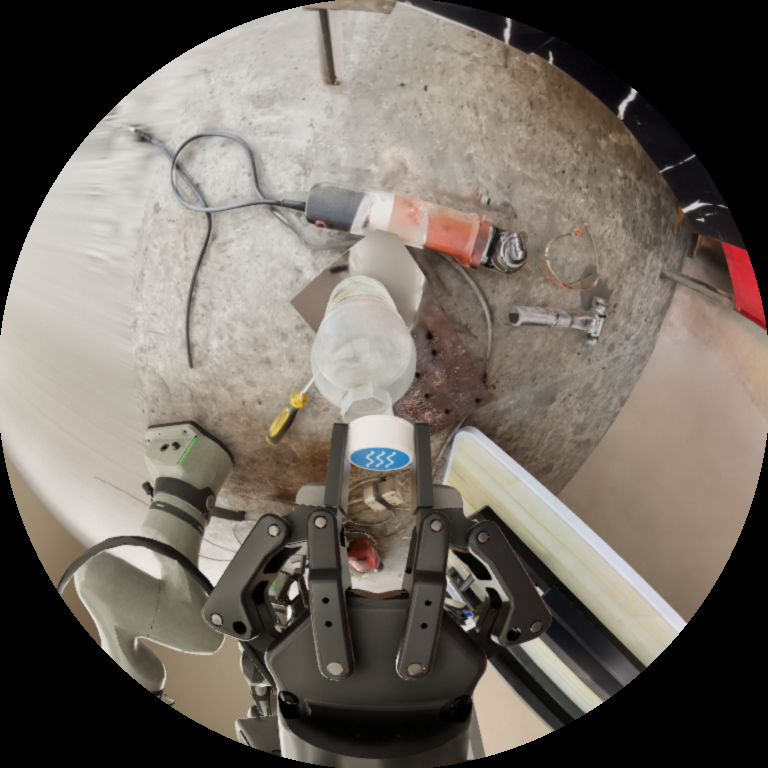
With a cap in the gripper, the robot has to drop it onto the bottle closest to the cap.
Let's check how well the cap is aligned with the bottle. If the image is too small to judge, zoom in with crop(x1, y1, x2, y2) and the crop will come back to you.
crop(310, 340, 450, 480)
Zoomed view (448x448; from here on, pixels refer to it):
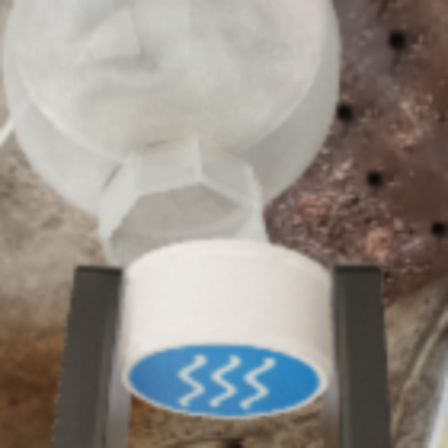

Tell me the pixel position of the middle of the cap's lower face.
[227, 295]

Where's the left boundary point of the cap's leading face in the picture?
[120, 294]

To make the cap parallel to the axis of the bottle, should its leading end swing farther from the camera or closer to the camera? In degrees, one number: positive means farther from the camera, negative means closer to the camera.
19

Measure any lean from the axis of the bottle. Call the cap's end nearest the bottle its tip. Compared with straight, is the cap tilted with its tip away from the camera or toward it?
It's tilted with its tip toward the camera.

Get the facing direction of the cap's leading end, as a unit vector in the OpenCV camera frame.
[0.02, -0.78, 0.62]

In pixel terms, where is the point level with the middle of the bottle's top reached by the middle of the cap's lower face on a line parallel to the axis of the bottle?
[223, 265]

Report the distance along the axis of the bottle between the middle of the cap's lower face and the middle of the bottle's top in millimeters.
7 mm

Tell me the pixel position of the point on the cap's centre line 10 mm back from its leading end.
[225, 357]

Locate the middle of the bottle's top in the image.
[185, 246]

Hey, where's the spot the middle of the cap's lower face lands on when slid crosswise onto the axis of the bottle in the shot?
[188, 276]

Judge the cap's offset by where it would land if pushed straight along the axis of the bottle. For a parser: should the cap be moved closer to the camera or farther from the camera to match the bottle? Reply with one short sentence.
It should be moved closer to the camera.

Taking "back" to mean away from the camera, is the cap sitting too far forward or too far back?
too far back

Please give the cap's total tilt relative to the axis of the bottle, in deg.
21°

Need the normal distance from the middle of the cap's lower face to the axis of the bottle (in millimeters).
7 mm
